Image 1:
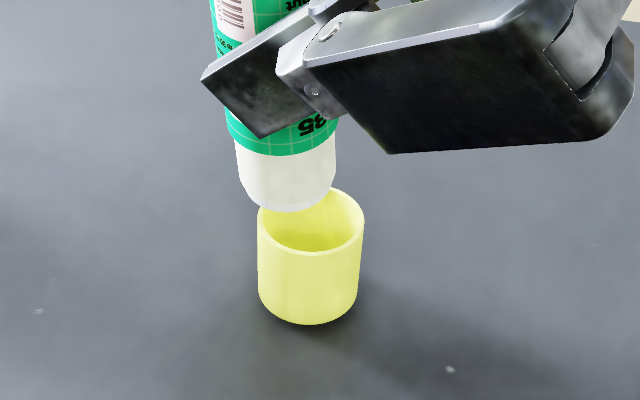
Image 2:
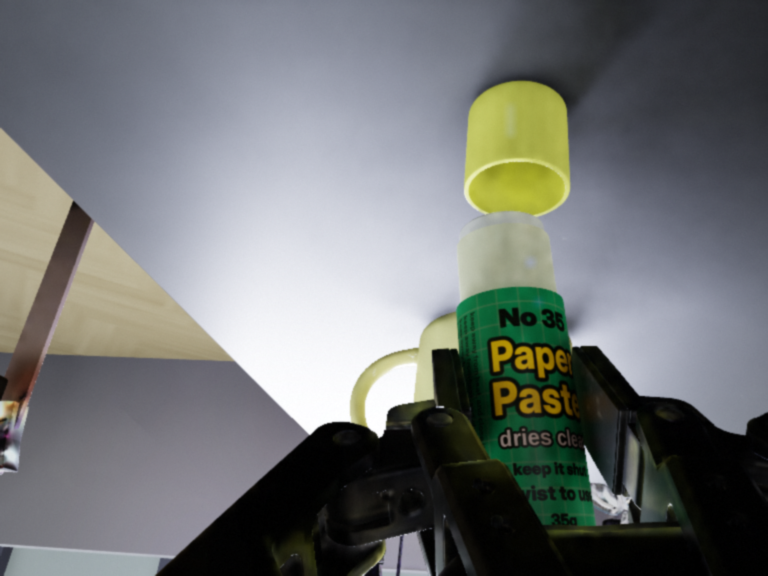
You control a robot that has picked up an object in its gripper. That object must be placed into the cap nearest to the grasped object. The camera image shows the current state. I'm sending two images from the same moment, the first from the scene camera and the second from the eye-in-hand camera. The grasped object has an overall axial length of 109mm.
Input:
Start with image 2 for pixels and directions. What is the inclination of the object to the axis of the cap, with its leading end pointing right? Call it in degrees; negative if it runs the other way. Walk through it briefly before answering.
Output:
Leading end at (500, 230)
50 mm back along its center line: (518, 396)
If it were straight, that would be at (497, 393)
The difference has a component of 21.2 px right
At about 3.87 px/mm, that's 21.2 / 3.87 = 5.5 mm
Its tail end leans asin(5.5 / 50) = 6° that way, so its leading end points left
Final answer: -6
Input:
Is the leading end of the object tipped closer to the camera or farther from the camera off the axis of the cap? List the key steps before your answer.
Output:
If it were straight, the object would be seen about 58° from end-on
It's seen about 62° from end-on
Its tail end leans 62 - 58 = 4° farther from the camera, so its leading end points closer to the camera
Final answer: closer
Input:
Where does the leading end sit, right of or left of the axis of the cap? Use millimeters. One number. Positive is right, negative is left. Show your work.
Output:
Leading end at (500, 230), cap at (516, 191)
Gap along the axis ≈ 9.0 mm
Pushed straight in, it lands at (501, 205)
Its miss has a component of 14.5 px left
Scale that way ≈ 3.41 px/mm
Offset = 14.5 / 3.41 = 4.3 mm
Final answer: -4.3
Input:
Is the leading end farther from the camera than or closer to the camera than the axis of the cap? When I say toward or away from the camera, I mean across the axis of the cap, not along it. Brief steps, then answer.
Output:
Image 2: leading end at (500, 230), cap at (516, 191)
Image 1: leading end at (288, 181), cap at (310, 218)
Let g be the gap along the axis, d the offset away from image 2's camera, and s the offset to the right in image 2
s ≈ -4.3 mm
In image 2 it looks 11.5 mm out along the axis: 0.81 g + 0.58 d + 0.01 s = 11.5
In image 1 it looks -6.8 mm across the axis (right is positive): -0.99 d - 0.11 s = -6.8
Solving: g = 9.0 mm, d = 7.3 mm
Final answer: farther
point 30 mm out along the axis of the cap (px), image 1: (314, 134)
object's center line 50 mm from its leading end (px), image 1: (276, 40)
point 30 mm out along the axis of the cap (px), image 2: (515, 282)
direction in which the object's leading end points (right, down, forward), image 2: [-0.02, -0.92, 0.40]
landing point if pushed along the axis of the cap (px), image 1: (287, 205)
